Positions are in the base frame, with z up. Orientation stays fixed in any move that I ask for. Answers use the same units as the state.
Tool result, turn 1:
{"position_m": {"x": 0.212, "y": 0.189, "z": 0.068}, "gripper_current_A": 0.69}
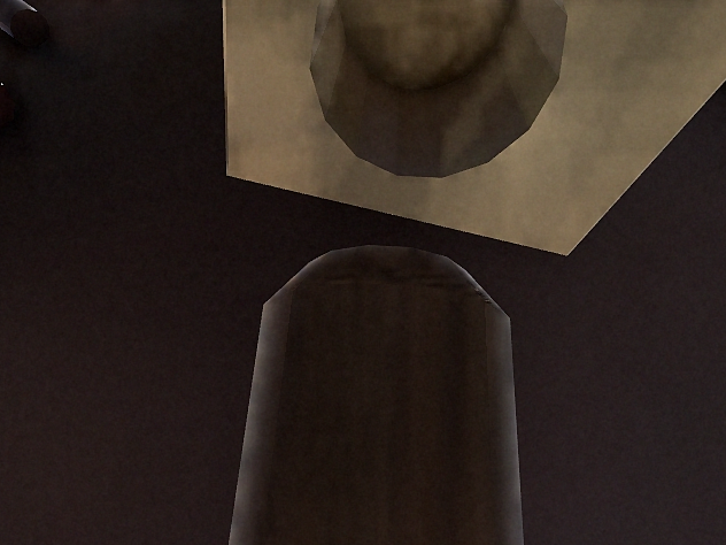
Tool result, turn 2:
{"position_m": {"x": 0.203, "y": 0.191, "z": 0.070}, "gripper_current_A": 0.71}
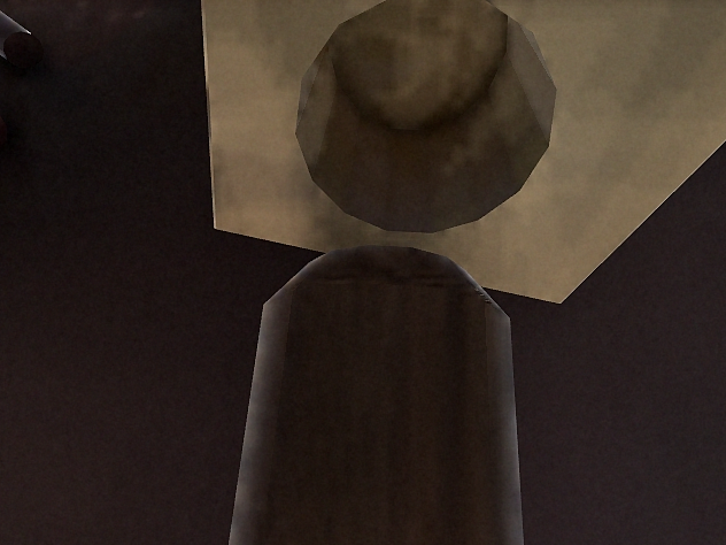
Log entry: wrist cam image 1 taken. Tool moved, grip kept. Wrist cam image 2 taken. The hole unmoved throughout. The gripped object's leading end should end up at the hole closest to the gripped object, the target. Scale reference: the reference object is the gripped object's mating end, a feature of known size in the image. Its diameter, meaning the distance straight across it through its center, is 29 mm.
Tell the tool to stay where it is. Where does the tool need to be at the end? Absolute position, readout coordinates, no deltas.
{"x": 0.203, "y": 0.191, "z": 0.070}
